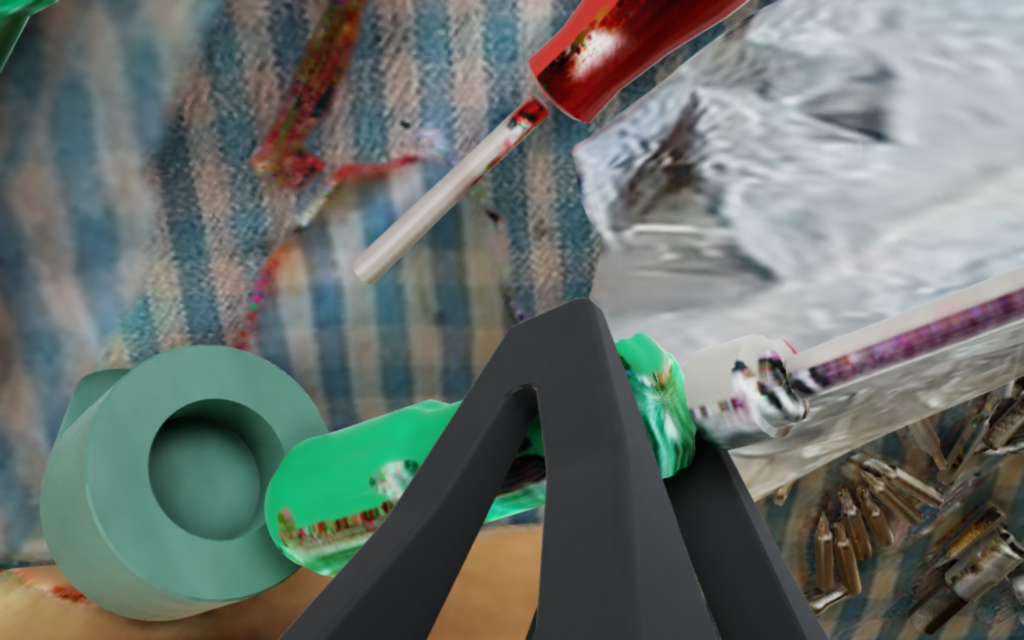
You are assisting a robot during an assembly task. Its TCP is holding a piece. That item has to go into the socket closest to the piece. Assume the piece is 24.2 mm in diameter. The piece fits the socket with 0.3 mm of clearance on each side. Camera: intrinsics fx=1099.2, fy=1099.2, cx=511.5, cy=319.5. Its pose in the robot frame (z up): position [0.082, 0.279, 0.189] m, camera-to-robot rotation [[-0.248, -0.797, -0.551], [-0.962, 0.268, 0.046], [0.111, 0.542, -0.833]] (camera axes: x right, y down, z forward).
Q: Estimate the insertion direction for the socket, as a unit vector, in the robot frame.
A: [-0.53, 0.66, -0.53]

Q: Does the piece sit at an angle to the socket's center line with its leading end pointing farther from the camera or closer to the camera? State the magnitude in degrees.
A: closer, 12°

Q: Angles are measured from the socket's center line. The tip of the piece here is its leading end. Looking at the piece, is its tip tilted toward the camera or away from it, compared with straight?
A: toward

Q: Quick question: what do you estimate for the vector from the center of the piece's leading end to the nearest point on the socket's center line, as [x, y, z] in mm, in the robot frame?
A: [13.5, 8.9, -2.3]

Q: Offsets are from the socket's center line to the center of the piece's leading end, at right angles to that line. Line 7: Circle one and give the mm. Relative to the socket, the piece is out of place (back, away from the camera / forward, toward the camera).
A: Back, away from the camera, 8.8 mm

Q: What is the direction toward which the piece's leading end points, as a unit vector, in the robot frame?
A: [-0.41, 0.81, -0.42]

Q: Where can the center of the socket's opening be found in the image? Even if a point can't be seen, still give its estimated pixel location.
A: (220, 468)

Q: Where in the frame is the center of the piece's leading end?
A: (305, 514)

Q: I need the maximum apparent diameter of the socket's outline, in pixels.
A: 143 px

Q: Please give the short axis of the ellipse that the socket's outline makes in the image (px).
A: 136 px

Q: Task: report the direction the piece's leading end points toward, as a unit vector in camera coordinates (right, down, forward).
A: [-0.72, 0.31, 0.62]

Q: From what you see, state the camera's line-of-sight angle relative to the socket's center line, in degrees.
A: 24°

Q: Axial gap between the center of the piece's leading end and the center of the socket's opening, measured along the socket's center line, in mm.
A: 3.8 mm

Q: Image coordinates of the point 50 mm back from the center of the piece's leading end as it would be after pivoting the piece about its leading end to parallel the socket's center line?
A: (455, 451)

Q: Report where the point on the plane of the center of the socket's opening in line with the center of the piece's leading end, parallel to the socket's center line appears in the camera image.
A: (296, 518)
